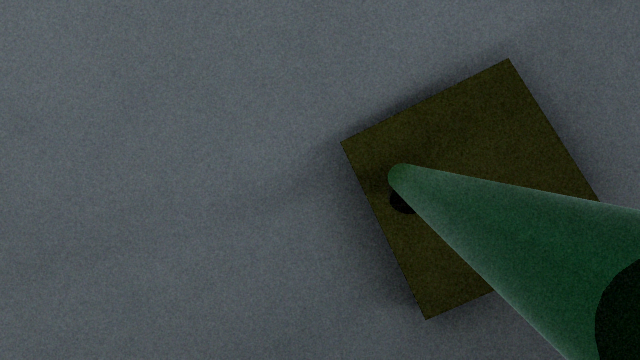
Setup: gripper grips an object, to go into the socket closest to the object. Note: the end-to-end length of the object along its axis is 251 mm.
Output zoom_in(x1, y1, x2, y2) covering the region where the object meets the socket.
zoom_in(340, 130, 460, 250)
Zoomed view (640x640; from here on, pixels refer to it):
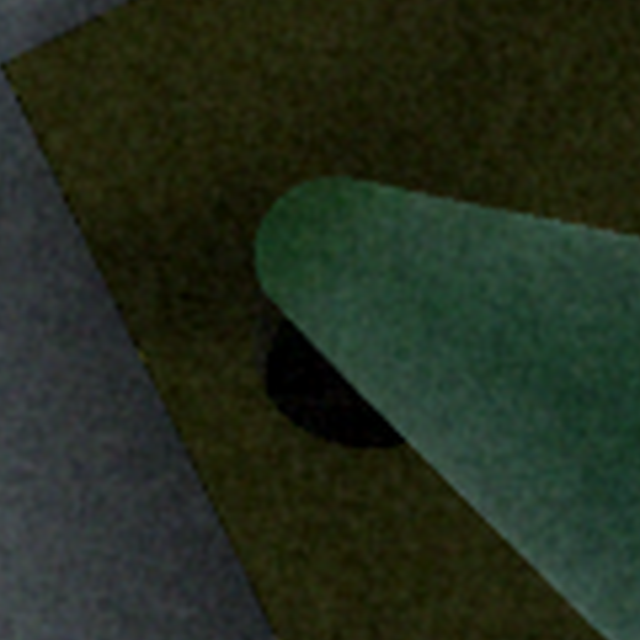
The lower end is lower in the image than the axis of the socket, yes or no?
No
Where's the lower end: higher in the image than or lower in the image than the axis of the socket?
Higher
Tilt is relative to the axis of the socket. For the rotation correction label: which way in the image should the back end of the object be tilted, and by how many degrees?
Left, 7°
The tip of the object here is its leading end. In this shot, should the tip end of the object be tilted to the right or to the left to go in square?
It should be tilted to the right.
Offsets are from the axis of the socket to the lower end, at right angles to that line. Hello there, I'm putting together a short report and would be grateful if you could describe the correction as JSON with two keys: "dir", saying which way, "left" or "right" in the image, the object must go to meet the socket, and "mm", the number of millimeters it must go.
{"dir": "right", "mm": 2.1}
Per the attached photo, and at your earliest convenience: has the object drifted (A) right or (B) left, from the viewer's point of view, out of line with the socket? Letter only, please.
B
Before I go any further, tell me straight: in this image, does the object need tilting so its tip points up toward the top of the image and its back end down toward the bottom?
No
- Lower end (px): (330, 250)
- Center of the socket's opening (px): (373, 329)
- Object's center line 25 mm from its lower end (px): (399, 282)
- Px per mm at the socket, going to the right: 19.1
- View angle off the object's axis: 7°
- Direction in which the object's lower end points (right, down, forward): [0.09, -0.06, 0.99]
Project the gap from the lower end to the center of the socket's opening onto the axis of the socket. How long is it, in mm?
Unclear from nearly end-on: roughly 0 to 9 mm. A look from the side would help.
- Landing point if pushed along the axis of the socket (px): (332, 267)
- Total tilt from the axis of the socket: 15°
